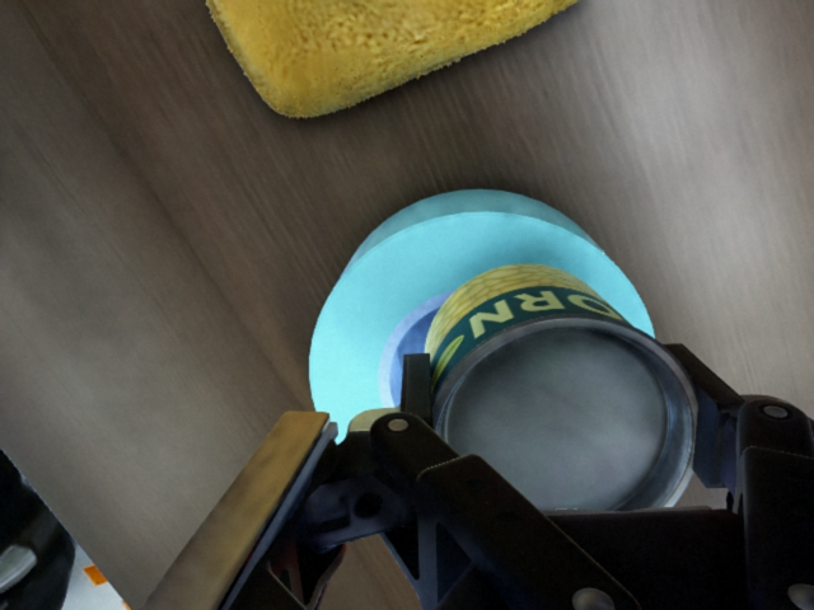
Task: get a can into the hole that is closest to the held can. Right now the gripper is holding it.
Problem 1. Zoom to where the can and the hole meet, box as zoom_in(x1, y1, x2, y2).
zoom_in(270, 90, 760, 580)
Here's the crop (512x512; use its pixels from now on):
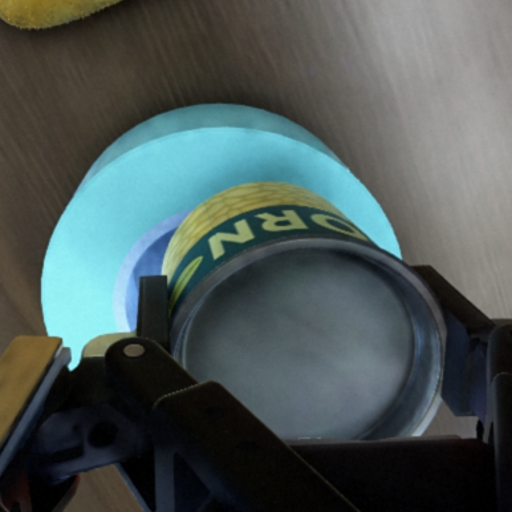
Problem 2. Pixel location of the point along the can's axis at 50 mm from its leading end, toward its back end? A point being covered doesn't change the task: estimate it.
(299, 360)
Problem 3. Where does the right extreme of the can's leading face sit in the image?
(362, 260)
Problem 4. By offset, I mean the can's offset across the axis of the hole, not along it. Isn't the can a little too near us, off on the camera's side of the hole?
Yes
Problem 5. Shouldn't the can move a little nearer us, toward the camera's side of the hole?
No
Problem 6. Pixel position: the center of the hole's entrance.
(218, 306)
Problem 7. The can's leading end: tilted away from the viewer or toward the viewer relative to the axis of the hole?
away
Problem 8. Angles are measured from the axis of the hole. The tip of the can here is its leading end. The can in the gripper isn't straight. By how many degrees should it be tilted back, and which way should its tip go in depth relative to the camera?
2°, tip toward the camera
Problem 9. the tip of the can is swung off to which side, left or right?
left
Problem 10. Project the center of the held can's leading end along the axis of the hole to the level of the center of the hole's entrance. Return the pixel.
(255, 254)
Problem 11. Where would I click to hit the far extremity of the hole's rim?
(232, 386)
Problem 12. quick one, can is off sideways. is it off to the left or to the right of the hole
to the right
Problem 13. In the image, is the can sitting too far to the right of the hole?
Yes
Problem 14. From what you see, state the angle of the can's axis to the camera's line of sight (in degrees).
25°
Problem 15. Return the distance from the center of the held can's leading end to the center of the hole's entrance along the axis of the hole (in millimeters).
19.7 mm
